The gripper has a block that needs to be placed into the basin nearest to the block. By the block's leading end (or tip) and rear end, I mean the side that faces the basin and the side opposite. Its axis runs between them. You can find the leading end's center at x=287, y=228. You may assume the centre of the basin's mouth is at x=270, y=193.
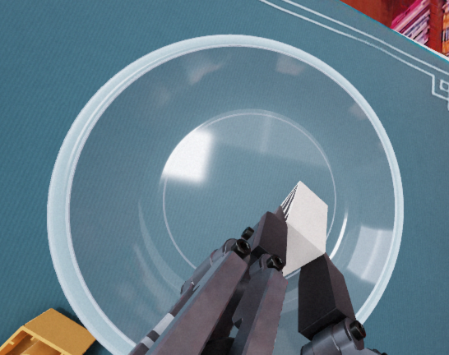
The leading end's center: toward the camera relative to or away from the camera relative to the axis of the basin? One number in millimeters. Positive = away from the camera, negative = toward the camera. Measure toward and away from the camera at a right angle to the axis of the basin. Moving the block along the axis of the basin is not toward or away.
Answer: 13.3
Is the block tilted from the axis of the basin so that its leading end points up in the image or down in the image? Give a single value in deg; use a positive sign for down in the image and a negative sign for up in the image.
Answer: -1
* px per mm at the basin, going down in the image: 1.5
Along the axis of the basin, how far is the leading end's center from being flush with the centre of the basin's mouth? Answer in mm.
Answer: Can't tell exactly when looking along the axis: roughly 0 to 14 mm. A side view would help.
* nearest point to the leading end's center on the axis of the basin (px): x=272, y=193
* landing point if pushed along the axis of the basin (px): x=286, y=228
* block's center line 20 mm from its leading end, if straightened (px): x=298, y=232
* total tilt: 1°
